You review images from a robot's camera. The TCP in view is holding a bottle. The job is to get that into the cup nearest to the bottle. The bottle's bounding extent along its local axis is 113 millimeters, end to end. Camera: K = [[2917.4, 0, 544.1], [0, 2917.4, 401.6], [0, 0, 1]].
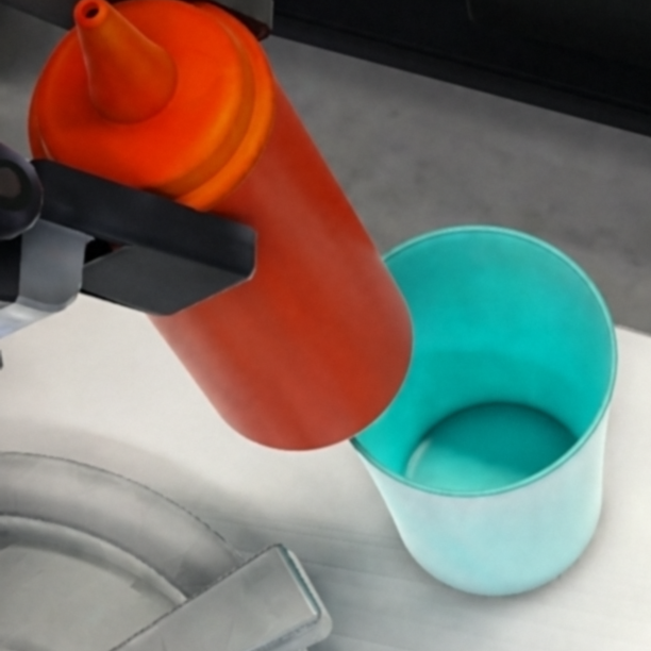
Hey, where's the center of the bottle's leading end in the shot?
(308, 351)
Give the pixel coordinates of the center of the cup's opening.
(470, 358)
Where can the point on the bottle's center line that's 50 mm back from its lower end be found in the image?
(225, 221)
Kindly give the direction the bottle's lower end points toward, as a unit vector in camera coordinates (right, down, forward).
[0.17, 0.36, 0.92]
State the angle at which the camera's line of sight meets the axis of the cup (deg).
23.1°
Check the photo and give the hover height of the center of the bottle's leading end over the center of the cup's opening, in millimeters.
6.9 mm
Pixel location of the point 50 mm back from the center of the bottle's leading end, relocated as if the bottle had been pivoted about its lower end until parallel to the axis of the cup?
(264, 219)
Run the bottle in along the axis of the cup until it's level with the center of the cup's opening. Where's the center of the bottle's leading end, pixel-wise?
(313, 367)
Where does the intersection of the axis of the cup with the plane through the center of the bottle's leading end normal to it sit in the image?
(467, 341)
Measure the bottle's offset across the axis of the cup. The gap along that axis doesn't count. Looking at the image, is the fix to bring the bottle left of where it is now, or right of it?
The fix is to bring it right.
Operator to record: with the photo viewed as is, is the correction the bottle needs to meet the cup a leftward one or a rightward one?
Rightward
